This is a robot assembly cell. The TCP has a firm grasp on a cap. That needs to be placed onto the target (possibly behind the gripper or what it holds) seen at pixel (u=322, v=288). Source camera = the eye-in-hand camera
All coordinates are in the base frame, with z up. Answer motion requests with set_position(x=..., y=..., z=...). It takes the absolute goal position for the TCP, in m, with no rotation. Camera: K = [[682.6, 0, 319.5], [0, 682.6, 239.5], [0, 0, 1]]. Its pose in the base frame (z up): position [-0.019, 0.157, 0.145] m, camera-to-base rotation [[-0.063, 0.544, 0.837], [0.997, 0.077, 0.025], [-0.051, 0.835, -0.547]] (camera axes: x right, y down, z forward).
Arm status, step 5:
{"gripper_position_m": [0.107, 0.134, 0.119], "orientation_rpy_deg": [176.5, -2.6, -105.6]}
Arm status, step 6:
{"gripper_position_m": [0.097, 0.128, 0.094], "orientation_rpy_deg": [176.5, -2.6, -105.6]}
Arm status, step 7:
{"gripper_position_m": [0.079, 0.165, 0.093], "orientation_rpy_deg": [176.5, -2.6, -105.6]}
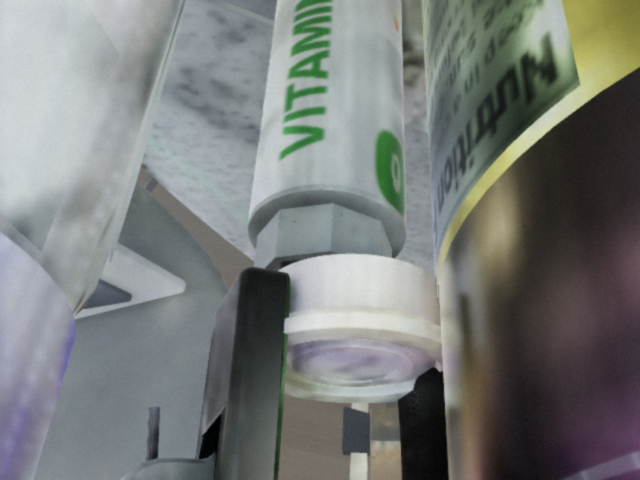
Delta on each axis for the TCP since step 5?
[-0.028, 0.031, -0.026]

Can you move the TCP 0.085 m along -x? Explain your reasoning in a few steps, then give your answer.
Now at [0.079, 0.165, 0.093]
Move by [-0.085, 0.000, 0.000]
x: 0.079 - 0.085 = -0.006
y: 0.165 + 0.000 = 0.165
z: 0.093 + 0.000 = 0.093
=> set_position(x=-0.006, y=0.165, z=0.093)
